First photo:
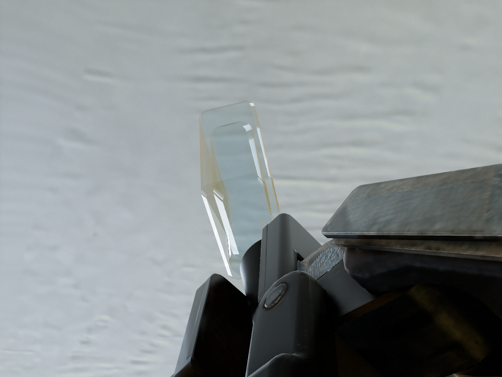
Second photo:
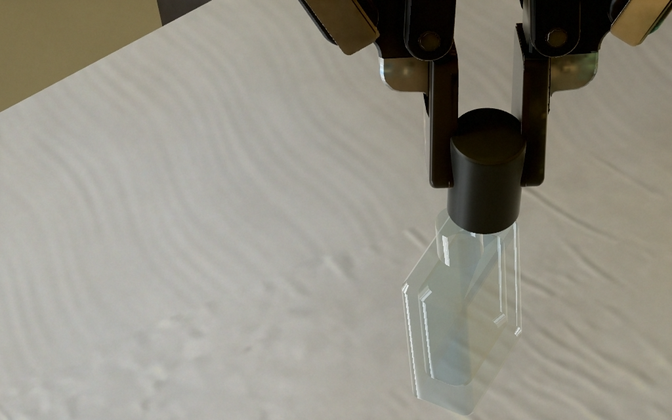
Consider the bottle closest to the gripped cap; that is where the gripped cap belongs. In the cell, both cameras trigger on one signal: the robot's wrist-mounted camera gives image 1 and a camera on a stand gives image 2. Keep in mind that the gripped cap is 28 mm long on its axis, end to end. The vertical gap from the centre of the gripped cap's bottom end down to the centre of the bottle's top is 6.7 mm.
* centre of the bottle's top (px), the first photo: (252, 260)
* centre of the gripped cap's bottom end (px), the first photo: (276, 264)
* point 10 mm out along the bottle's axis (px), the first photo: (255, 285)
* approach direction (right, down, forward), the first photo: [-0.09, -0.55, 0.83]
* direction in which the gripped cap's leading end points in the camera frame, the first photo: [-0.17, -0.52, 0.84]
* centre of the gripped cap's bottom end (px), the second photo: (483, 206)
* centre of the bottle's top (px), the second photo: (458, 222)
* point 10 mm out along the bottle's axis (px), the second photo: (456, 196)
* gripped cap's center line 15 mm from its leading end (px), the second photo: (486, 167)
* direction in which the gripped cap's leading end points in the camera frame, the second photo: [0.02, 0.65, 0.76]
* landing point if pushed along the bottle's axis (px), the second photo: (484, 223)
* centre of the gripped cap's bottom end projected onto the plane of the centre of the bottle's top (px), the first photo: (273, 248)
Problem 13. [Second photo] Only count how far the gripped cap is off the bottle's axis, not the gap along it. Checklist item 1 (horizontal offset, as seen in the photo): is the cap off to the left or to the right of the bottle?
Right
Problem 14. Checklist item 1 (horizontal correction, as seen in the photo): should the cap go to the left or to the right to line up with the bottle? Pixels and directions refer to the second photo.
Left
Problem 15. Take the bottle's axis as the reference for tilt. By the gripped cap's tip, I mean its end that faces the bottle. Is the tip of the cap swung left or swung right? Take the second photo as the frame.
It's swung left.
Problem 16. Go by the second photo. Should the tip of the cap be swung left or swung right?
It should be swung right.
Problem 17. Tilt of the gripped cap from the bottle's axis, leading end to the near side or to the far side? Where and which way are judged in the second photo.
far side
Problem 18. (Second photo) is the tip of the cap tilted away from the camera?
yes
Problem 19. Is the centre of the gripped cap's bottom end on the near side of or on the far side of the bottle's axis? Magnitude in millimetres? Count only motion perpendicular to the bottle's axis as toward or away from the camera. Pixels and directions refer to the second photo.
1 mm to the near side
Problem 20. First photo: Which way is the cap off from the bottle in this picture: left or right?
right
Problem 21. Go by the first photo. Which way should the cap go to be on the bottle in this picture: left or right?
left
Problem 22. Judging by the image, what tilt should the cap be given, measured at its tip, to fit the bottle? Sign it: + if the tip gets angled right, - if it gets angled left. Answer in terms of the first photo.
5°
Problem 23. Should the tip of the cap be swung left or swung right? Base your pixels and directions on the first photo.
It should be swung right.
